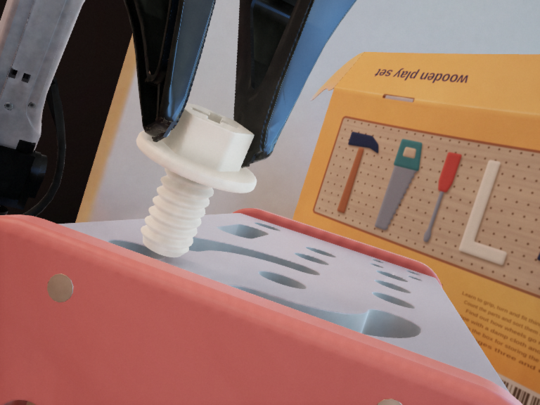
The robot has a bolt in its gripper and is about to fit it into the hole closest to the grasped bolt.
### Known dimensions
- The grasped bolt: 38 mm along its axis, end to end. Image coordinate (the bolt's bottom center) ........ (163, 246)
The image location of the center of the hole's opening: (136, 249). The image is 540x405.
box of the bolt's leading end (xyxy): [140, 235, 185, 258]
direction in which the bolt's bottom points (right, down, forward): [-0.40, 0.89, 0.24]
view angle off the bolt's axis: 68°
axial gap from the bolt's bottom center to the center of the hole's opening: 2.6 mm
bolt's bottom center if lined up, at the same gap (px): (139, 240)
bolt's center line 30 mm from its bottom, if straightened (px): (196, 141)
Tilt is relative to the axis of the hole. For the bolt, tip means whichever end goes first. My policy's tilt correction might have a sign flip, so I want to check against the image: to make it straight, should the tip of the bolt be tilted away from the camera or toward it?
The tip should be tilted toward the camera.
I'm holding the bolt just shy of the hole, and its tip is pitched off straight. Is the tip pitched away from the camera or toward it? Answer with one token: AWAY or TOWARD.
AWAY
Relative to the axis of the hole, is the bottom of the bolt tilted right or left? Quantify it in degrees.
left, 4°
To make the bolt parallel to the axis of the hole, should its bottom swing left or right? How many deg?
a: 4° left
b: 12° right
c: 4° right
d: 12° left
c
